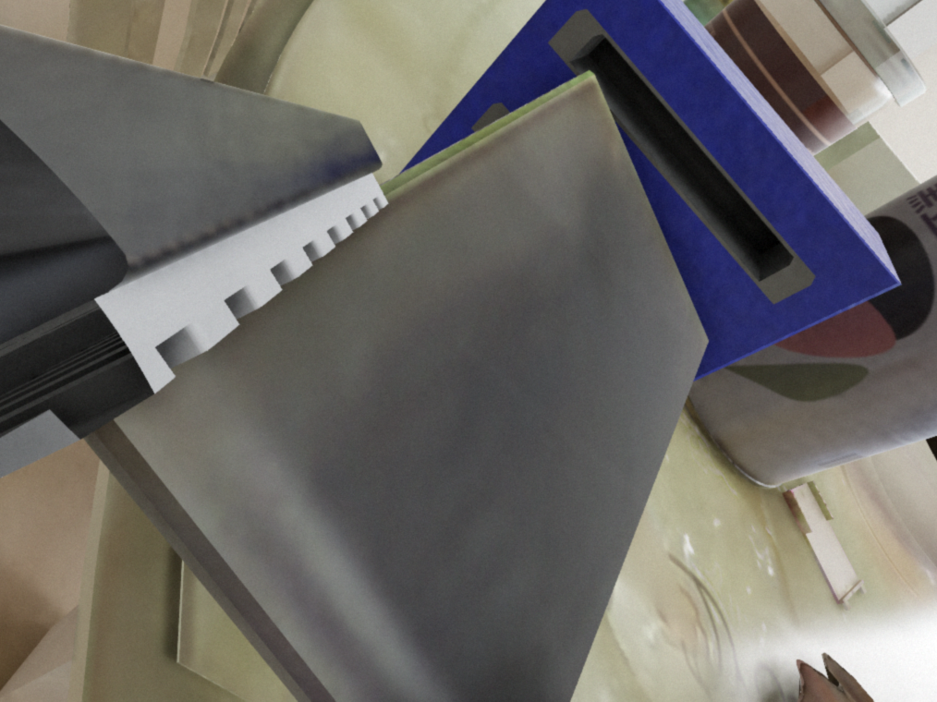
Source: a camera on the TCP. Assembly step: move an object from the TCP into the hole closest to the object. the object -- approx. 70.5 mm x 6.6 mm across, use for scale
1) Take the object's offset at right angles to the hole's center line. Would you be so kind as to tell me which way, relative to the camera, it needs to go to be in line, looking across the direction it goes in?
Toward the camera
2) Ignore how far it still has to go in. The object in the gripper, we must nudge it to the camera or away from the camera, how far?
To the camera, 10.3 mm.
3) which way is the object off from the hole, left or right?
left
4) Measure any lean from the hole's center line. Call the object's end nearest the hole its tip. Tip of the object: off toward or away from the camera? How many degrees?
Toward, 7°
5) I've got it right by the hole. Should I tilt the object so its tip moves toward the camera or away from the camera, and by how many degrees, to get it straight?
Tip away from the camera, 7°
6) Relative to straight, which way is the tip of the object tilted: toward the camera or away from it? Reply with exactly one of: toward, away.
toward
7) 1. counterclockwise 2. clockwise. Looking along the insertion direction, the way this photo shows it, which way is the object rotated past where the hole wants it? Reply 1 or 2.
2
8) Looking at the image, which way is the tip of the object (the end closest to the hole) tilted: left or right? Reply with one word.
right
